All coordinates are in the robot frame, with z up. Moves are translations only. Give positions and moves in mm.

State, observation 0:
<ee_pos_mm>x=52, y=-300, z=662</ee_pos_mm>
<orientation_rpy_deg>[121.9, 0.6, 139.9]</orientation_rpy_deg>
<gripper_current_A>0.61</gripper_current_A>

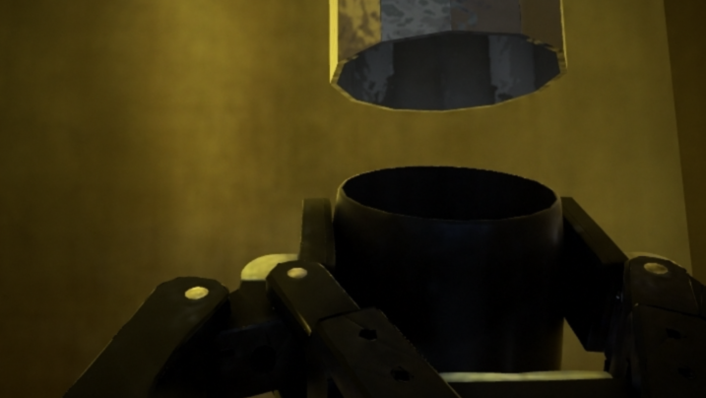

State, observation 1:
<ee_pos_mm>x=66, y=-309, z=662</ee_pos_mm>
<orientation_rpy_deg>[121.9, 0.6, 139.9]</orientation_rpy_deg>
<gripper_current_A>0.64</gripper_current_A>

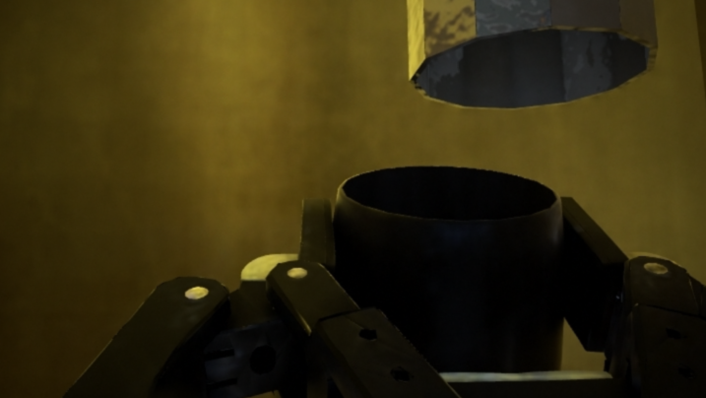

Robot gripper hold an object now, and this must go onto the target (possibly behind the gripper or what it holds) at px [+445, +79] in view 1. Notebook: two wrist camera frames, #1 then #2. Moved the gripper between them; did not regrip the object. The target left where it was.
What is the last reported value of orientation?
[121.9, 0.6, 139.9]

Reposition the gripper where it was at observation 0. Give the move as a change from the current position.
x=-14, y=9, z=0

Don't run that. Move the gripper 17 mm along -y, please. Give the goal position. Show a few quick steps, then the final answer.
Now at x=66, y=-309, z=662
Move by x=0, y=-17, z=0
x: 66 + 0 = 66
y: -309 - 17 = -326
z: 662 + 0 = 662
Answer: x=66, y=-326, z=662
